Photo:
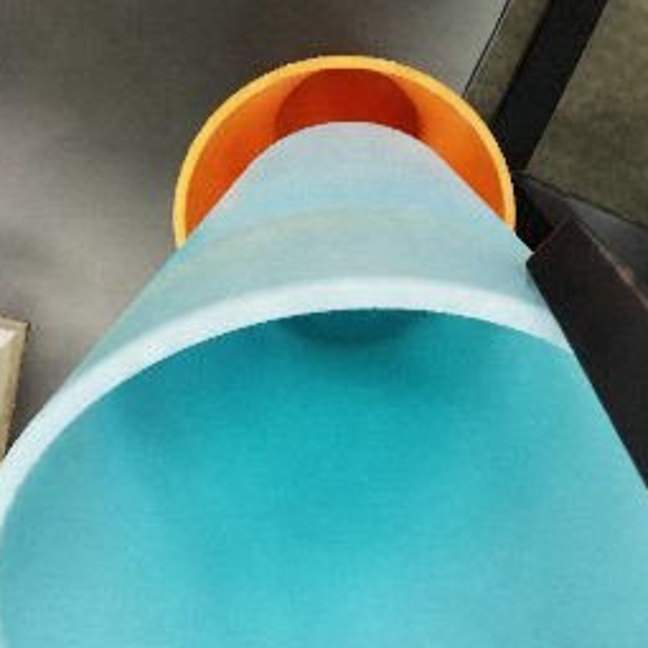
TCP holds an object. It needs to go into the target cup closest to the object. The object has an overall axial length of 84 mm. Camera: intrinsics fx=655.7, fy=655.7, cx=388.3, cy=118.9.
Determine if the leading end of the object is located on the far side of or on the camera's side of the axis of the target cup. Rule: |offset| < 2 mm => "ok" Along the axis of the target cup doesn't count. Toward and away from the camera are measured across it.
ok

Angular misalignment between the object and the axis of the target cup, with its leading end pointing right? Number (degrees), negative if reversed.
-1.2

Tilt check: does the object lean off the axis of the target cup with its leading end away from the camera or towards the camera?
towards

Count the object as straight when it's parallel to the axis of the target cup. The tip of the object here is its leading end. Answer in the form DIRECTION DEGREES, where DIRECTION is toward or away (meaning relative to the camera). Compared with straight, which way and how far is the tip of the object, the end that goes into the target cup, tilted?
toward 4.4

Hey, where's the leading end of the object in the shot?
(348, 237)

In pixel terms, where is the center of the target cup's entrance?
(346, 225)

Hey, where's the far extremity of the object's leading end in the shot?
(347, 341)

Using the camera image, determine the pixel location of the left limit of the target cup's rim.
(184, 225)

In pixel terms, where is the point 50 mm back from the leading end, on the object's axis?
(354, 390)

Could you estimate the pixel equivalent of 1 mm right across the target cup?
4.3

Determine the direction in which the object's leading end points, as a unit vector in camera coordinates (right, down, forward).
[-0.08, -0.30, 0.95]

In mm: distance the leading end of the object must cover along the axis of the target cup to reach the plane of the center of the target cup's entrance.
4 mm

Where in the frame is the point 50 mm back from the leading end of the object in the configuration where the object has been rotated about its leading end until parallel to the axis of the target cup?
(348, 368)

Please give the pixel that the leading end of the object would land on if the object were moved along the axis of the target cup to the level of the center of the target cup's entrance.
(348, 229)
